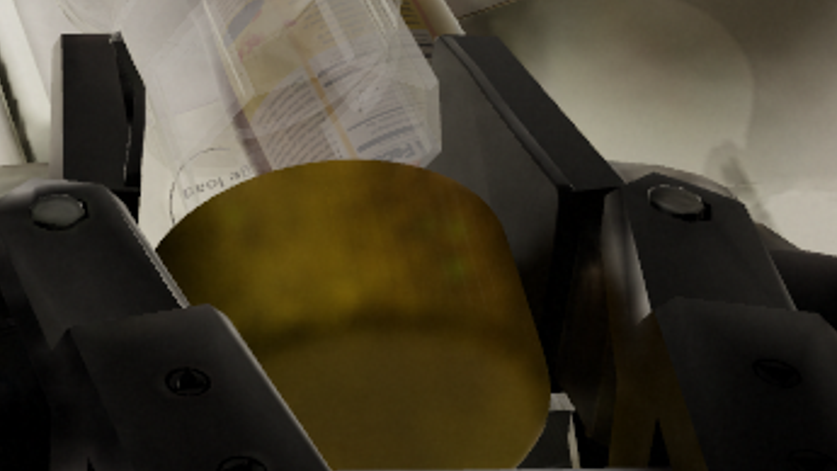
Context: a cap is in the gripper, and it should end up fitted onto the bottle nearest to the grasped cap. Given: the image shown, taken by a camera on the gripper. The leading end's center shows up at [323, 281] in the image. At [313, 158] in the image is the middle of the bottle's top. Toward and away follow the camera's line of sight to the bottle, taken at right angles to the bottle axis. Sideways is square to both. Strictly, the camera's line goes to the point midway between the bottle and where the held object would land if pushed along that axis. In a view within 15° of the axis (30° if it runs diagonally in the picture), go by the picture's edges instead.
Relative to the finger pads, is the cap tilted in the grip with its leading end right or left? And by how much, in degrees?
left, 1°

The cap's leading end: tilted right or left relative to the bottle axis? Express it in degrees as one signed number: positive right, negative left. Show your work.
Leading end at [323, 281]
10 mm back along its center line: [342, 371]
If it were straight, that would be at [362, 371]
The difference has a component of 18.0 px left
At about 11.19 px/mm, that's 18.0 / 11.19 = 1.6 mm
Its back end leans asin(1.6 / 10) = 9° that way, so its leading end points right
Answer: 9

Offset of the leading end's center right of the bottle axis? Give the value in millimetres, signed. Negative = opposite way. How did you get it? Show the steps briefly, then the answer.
Leading end at [323, 281], bottle at [313, 158]
Gap along the axis ≈ 14.0 mm
Pushed straight on, it lands at [274, 170]
Its miss has a component of 39.6 px left
Scale that way ≈ 9.92 px/mm
Offset = 39.6 / 9.92 = 4.0 mm
Answer: -4.0

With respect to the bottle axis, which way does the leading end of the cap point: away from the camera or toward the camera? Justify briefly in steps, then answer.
Leading end at [323, 281]
10 mm back along its center line: [342, 371]
If it were straight, that would be at [362, 371]
The difference has a component of 6.1 px toward the camera
At about 5.56 px/mm, that's 6.1 / 5.56 = 1.1 mm
Its back end leans asin(1.1 / 10) = 6° that way, so its leading end points away from the camera
Answer: away
